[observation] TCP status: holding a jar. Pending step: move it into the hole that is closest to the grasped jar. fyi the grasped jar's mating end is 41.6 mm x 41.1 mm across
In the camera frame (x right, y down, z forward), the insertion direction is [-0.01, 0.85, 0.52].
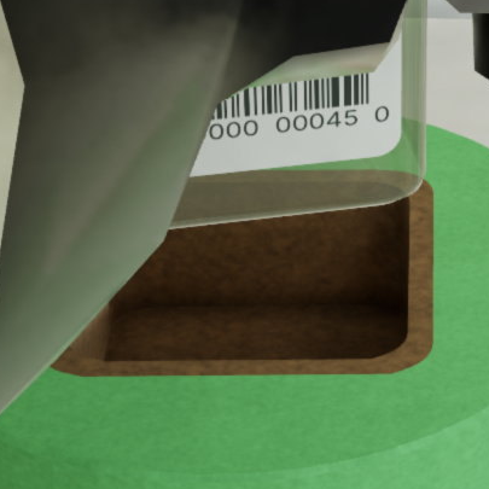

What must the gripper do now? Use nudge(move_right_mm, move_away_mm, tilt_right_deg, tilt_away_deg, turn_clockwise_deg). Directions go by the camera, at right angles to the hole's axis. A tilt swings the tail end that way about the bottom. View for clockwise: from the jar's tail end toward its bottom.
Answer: nudge(0.4, -0.2, -1, -1, 14)
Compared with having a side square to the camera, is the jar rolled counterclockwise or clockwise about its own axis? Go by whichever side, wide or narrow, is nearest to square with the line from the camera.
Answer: Counterclockwise
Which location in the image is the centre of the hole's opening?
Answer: (246, 265)
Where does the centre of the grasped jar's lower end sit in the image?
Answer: (236, 146)
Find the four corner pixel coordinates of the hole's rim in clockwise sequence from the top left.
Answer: (103, 183), (410, 181), (407, 358), (62, 361)
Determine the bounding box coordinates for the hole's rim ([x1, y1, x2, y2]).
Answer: [62, 181, 410, 361]
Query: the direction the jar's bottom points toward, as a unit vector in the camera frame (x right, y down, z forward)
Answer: [-0.02, 0.87, 0.50]
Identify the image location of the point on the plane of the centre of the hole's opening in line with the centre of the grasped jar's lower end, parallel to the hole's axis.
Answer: (243, 265)
